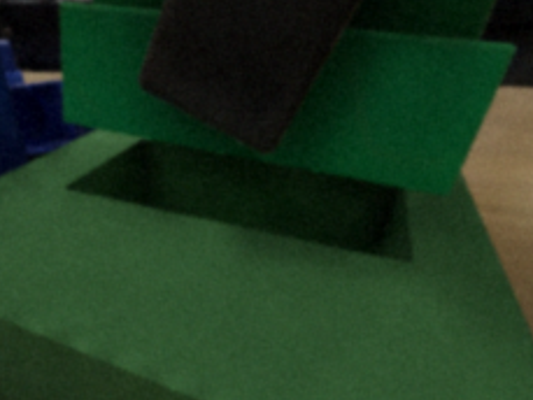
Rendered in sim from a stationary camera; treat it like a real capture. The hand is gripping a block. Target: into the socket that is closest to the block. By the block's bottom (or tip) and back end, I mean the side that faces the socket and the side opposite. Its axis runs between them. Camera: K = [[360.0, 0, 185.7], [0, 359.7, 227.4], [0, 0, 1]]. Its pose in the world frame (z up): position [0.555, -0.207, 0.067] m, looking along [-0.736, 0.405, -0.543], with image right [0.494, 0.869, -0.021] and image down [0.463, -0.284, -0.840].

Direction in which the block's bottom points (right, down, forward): [-0.11, 0.89, 0.44]
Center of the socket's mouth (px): [235, 181]

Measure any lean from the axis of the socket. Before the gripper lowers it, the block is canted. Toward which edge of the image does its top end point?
Right

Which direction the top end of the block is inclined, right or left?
It is inclined to the right.

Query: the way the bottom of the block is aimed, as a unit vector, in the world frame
[0.04, -0.17, -0.98]
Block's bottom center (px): [246, 138]

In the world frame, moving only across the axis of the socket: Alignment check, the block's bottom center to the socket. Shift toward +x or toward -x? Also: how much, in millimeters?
-x, 2 mm

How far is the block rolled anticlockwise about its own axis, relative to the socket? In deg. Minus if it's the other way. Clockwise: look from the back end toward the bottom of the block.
5

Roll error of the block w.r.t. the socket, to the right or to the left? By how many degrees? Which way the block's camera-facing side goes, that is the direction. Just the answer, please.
Right, 5°
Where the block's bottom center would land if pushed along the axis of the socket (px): [243, 183]

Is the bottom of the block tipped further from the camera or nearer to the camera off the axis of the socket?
Nearer

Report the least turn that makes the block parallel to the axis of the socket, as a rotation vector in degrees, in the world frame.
[10, 2, 0]

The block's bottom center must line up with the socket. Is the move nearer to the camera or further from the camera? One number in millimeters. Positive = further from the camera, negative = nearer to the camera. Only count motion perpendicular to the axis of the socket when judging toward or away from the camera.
1
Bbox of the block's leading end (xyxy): [61, 106, 450, 197]
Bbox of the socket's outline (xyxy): [62, 138, 413, 264]
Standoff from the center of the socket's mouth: 10 mm
